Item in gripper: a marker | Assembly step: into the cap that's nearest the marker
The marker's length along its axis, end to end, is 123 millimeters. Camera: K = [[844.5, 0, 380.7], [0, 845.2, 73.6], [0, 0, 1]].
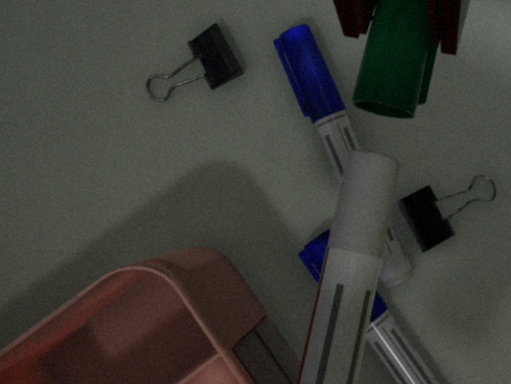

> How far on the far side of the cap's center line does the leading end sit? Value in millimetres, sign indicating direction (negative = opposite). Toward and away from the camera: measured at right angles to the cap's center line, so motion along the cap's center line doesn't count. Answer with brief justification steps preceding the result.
Leading end at (375, 155), cap at (383, 109)
Gap along the axis ≈ 11.2 mm
Pushed straight in, it lands at (384, 111)
Its miss has a component of 1.5 px to the far side
Scale that way ≈ 0.78 px/mm
Offset = 1.5 / 0.78 = 1.9 mm
Final answer: 1.9
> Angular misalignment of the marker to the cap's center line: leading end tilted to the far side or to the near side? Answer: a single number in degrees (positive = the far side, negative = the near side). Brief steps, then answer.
If it were straight, the marker would be seen about 82° from end-on
It's seen about 82° from end-on
Its rear end leans 82 - 82 = 0°
Final answer: 0
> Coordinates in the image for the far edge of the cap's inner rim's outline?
(381, 115)
